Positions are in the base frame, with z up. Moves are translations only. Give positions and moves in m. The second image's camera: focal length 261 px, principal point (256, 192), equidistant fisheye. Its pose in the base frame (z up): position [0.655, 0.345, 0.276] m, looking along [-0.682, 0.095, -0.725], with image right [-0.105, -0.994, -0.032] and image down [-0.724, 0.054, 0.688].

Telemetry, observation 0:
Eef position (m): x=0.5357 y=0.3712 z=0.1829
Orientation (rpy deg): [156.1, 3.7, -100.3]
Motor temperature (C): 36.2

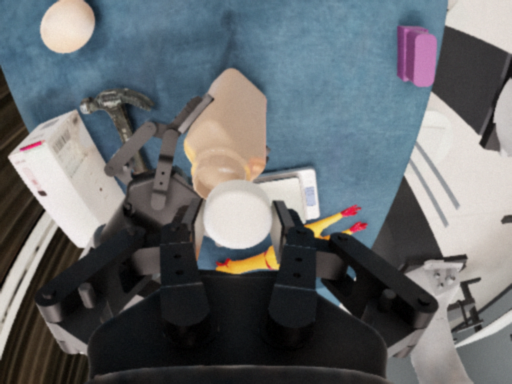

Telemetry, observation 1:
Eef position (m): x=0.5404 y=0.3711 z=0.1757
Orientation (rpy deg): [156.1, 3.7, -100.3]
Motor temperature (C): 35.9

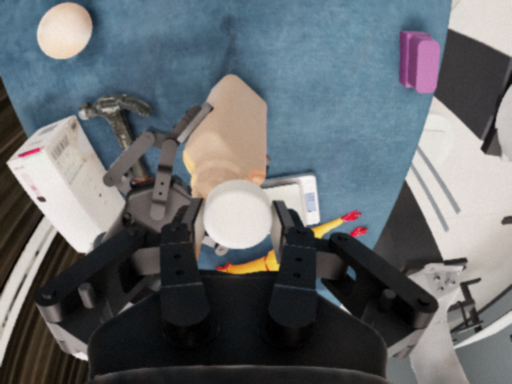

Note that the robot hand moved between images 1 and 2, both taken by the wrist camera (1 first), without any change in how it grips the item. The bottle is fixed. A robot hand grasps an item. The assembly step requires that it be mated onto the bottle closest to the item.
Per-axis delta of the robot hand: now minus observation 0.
x=0.0047 y=-0.0001 z=-0.0072
